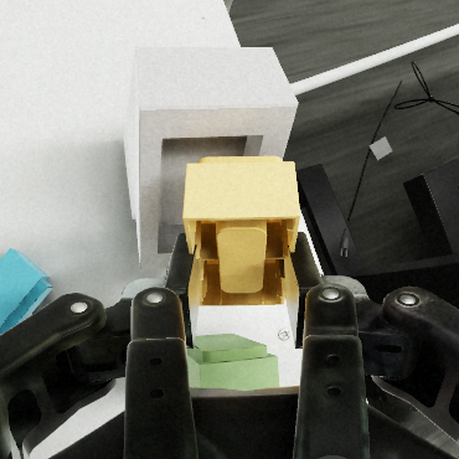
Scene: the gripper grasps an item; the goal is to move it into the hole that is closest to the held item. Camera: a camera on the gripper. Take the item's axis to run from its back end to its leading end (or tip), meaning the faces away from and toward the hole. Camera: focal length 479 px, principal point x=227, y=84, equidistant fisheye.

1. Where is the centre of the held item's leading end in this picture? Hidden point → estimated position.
x=240, y=209

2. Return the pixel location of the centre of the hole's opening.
x=204, y=202

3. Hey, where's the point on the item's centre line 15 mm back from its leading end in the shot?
x=241, y=246

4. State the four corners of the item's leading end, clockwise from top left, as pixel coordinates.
x=196, y=156, x=283, y=154, x=274, y=248, x=207, y=249

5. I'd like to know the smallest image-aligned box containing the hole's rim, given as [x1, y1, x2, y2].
[157, 134, 263, 253]

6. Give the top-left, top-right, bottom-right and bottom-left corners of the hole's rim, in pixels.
x=162, y=138, x=263, y=134, x=235, y=248, x=157, y=253

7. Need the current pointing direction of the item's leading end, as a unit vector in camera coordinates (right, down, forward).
[0.00, -0.66, 0.75]

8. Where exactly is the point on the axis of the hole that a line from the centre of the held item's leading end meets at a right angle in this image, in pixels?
x=207, y=215

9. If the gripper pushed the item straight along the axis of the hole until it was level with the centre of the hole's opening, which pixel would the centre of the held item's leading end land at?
x=237, y=195

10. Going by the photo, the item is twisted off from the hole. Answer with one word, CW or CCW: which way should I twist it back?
CW

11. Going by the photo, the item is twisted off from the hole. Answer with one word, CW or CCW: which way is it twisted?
CCW

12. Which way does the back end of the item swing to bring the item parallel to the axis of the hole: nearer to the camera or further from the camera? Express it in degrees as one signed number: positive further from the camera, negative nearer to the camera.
-2

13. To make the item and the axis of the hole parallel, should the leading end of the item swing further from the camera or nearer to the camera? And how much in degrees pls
2° further

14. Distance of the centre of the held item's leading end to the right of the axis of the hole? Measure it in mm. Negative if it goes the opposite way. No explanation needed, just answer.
11.9

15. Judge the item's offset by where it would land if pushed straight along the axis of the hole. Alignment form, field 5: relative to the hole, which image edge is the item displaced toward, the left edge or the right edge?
Right edge

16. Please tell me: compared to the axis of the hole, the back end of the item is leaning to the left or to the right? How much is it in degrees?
11° left

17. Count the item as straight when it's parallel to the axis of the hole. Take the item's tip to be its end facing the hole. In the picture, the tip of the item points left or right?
right

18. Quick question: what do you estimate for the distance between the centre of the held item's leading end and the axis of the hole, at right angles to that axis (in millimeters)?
11.9
